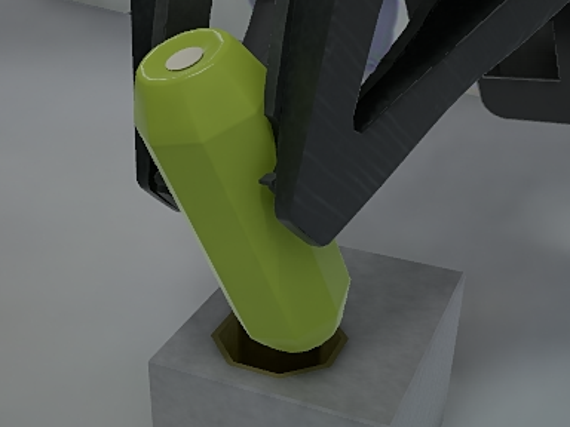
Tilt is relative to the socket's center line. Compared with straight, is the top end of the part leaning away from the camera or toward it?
Toward
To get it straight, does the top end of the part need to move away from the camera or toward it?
Away
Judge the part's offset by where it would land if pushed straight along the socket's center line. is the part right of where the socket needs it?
yes
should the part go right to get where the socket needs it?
no
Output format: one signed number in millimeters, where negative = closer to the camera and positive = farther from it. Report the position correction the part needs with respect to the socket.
3
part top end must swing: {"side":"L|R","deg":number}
{"side":"R","deg":19}
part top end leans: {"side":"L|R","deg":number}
{"side":"L","deg":19}
